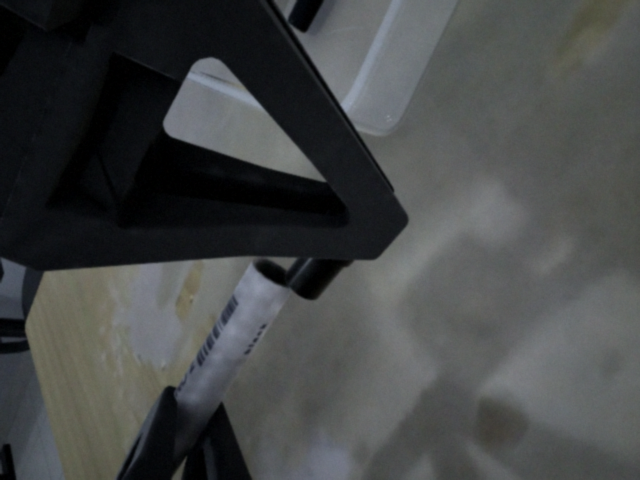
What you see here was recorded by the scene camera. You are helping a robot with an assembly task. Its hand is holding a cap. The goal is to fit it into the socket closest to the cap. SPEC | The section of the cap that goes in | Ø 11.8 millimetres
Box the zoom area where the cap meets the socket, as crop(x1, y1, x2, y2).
crop(240, 240, 380, 380)
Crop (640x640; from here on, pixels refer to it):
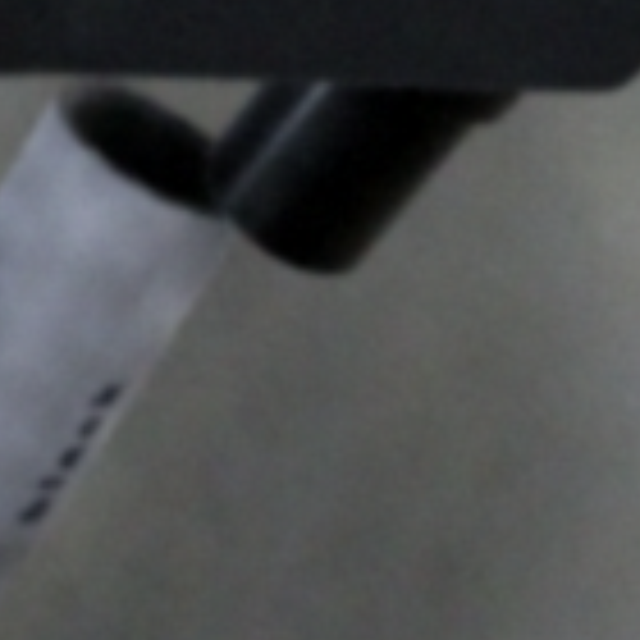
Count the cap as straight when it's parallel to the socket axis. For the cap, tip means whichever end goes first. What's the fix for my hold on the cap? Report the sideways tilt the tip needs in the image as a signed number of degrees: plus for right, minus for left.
4.6°
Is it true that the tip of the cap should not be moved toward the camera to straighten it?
No
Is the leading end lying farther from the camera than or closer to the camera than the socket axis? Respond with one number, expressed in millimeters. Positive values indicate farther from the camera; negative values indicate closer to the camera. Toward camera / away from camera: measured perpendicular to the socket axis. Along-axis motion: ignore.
-0.9
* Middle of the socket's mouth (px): (158, 146)
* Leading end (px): (282, 210)
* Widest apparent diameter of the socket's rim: 193 px
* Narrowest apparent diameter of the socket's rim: 74 px
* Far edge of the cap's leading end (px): (305, 170)
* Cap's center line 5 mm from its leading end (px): (327, 152)
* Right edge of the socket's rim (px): (241, 198)
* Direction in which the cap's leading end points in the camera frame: [-0.56, 0.73, 0.39]
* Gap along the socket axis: 1.2 mm
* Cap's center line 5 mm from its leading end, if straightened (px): (324, 145)
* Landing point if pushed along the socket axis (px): (272, 225)
